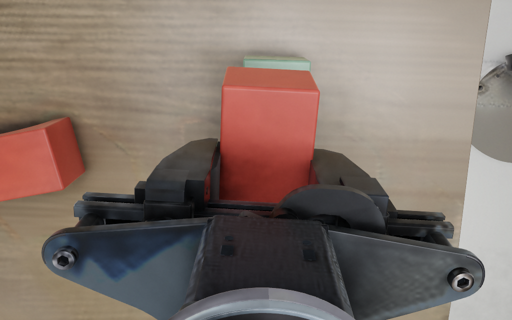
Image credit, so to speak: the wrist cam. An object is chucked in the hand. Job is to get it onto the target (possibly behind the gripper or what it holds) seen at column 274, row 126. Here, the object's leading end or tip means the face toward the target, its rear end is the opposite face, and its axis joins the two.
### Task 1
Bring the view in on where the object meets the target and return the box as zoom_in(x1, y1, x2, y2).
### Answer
zoom_in(100, 0, 410, 310)
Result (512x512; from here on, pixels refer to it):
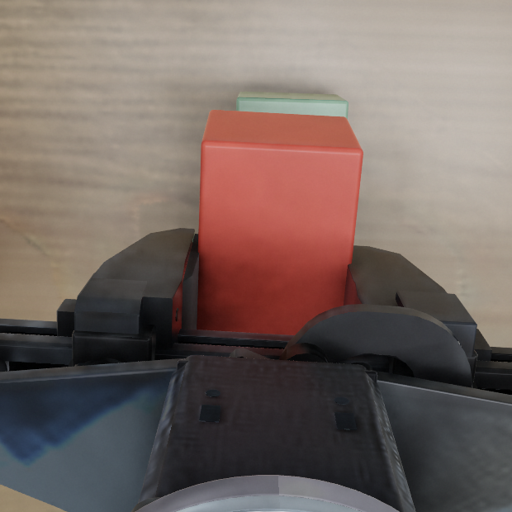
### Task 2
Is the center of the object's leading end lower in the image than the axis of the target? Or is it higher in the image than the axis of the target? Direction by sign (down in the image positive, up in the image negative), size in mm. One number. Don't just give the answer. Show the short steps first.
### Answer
Leading end at [270, 241], target at [288, 208]
Gap along the axis ≈ 38.5 mm
Pushed straight on, it lands at [268, 209]
Its miss has a component of 1.4 px down in the image
Scale that way ≈ 3.56 px/mm
Offset = 1.4 / 3.56 = 0.4 mm
Answer: 0.4
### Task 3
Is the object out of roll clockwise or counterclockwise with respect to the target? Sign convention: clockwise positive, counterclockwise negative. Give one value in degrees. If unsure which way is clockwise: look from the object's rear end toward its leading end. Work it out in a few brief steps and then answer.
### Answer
Across its leading end, its midline runs from [205, 238] to [334, 245]
Matched to the target, that would run from [205, 239] to [335, 243]
So it's rolled about 1° clockwise
Answer: 1
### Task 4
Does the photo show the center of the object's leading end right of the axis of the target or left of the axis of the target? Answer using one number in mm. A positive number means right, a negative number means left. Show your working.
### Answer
Leading end at [270, 241], target at [288, 208]
Gap along the axis ≈ 38.5 mm
Pushed straight on, it lands at [268, 209]
Its miss has a component of 19.4 px left
Scale that way ≈ 3.62 px/mm
Offset = 19.4 / 3.62 = 5.4 mm
Answer: -5.4
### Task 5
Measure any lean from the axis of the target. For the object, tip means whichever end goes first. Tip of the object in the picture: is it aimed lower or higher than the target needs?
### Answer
higher
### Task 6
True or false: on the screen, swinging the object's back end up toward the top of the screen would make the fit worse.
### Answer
False
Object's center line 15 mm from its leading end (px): [271, 266]
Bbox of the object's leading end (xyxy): [201, 108, 347, 359]
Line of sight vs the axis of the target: 11°
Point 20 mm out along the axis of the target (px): [290, 223]
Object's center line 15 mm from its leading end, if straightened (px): [271, 258]
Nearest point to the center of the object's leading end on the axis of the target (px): [293, 240]
